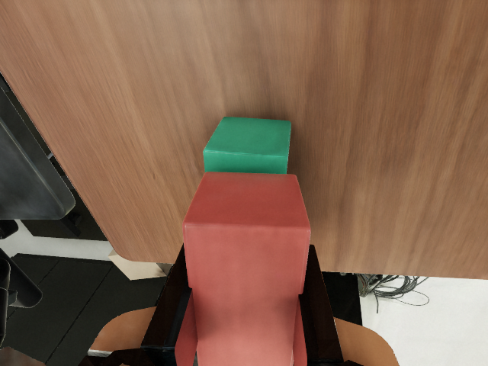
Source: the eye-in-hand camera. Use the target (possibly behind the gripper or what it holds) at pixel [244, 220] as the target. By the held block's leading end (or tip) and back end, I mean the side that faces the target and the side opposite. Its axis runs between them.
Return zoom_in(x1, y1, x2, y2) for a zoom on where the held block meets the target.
zoom_in(110, 86, 390, 366)
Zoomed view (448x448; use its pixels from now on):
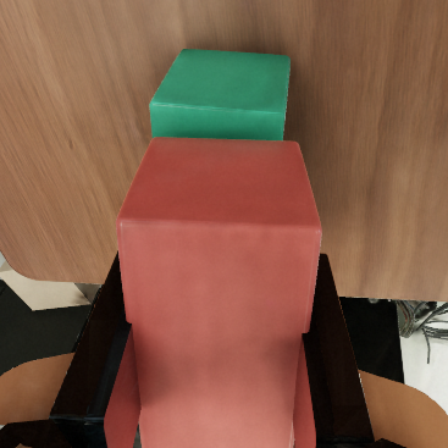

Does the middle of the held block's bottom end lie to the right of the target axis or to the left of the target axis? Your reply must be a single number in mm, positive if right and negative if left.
+4.1

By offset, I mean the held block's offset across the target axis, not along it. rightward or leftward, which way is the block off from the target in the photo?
rightward

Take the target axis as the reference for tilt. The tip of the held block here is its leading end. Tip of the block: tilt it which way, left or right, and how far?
5° to the right

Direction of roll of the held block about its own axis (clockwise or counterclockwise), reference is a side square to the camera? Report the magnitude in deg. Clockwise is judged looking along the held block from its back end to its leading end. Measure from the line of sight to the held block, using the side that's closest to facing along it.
3° counterclockwise

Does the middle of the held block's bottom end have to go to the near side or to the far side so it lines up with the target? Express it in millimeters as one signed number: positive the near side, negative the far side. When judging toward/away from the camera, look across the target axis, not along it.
+2.9

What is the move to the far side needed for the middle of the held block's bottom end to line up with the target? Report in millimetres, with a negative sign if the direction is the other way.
-2.9

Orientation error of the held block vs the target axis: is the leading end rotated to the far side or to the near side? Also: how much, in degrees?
11° to the far side

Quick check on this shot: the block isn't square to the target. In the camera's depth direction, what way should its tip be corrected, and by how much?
Toward the camera, 11°
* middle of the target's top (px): (215, 214)
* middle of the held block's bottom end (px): (222, 257)
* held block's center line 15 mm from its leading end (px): (219, 307)
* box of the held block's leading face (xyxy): [151, 134, 299, 353]
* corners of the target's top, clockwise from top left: (145, 101), (287, 114), (267, 299), (166, 283)
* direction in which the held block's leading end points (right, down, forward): [0.07, -0.44, 0.90]
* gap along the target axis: 9.7 mm
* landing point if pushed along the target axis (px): (229, 227)
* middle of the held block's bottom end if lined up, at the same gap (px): (207, 245)
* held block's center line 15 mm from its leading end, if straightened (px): (209, 315)
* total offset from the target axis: 5.0 mm
